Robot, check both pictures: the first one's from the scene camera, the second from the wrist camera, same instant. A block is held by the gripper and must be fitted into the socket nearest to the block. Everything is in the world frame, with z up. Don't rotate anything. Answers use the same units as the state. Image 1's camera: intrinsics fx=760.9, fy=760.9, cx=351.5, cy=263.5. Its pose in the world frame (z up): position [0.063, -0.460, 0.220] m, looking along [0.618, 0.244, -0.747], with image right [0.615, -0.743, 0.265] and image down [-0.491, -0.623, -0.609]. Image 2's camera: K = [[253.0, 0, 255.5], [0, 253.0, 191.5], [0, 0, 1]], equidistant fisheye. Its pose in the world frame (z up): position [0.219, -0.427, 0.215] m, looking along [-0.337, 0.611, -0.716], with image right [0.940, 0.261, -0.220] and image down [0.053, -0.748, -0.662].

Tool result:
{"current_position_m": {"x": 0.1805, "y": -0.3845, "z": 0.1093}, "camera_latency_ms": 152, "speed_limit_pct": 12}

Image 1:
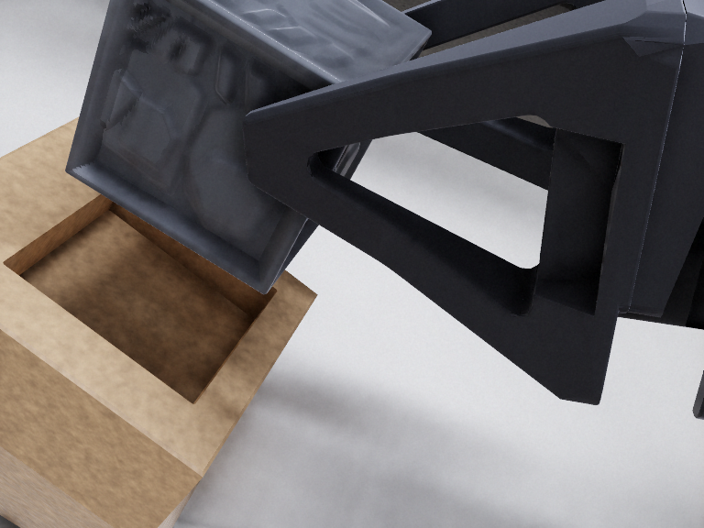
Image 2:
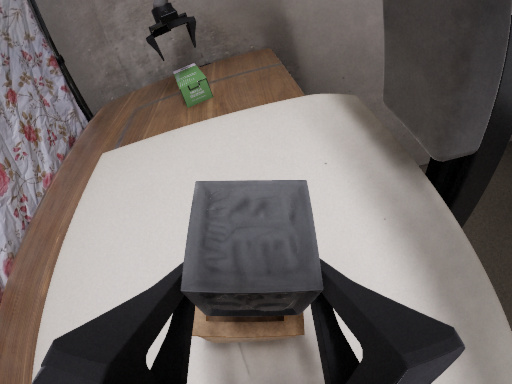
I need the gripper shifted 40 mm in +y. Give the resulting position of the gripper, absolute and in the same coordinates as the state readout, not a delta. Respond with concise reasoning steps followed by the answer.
Now at {"x": 0.1805, "y": -0.3845, "z": 0.1093}
Move by {"x": 0.0000, "y": 0.0400, "z": 0.0000}
x: 0.1805 + 0.0000 = 0.1805
y: -0.3845 + 0.0400 = -0.3445
z: 0.1093 + 0.0000 = 0.1093
So: {"x": 0.1805, "y": -0.3445, "z": 0.1093}
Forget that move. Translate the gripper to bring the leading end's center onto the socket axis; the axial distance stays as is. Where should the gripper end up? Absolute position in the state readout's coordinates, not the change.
{"x": 0.1782, "y": -0.3856, "z": 0.1099}
